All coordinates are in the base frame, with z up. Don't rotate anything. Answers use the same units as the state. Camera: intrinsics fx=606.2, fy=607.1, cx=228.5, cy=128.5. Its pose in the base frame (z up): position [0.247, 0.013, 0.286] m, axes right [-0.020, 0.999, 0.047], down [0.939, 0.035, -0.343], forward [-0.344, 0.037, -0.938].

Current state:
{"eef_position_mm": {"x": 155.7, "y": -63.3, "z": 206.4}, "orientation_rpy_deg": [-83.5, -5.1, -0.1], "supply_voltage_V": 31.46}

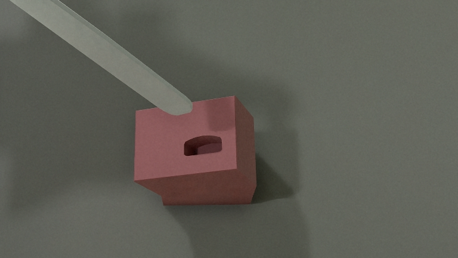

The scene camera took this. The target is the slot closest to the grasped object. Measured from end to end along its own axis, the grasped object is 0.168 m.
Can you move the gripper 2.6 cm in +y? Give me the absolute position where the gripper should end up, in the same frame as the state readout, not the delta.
{"x": 155.7, "y": -37.3, "z": 206.4}
